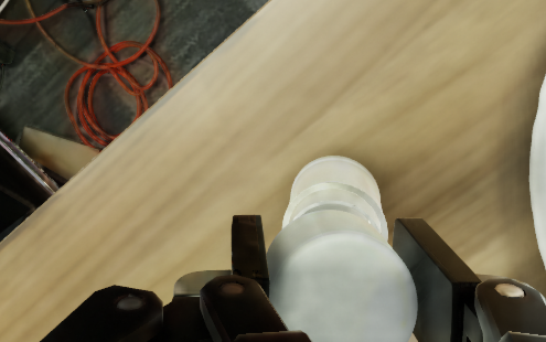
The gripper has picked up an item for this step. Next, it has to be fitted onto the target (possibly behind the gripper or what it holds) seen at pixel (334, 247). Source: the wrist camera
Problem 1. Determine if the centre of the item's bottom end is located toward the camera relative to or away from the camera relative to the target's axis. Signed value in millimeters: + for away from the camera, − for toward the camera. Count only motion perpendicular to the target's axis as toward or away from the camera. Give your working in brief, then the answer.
Leading end at (328, 275), target at (334, 247)
Gap along the axis ≈ 37.4 mm
Pushed straight on, it lands at (329, 220)
Its miss has a component of 26.8 px toward the camera
Scale that way ≈ 3.16 px/mm
Offset = 26.8 / 3.16 = 8.5 mm
So: -8.5

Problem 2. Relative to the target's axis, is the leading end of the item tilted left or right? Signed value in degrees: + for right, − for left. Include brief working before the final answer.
Leading end at (328, 275)
20 mm back along its center line: (345, 308)
If it were straight, that would be at (327, 315)
The difference has a component of 17.7 px right
At about 4.73 px/mm, that's 17.7 / 4.73 = 3.7 mm
Its rear end leans asin(3.7 / 20) = 11° that way, so its leading end points left
So: -11
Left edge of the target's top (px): (284, 245)
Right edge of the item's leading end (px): (395, 275)
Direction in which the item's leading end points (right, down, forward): [0.01, -0.05, 1.00]
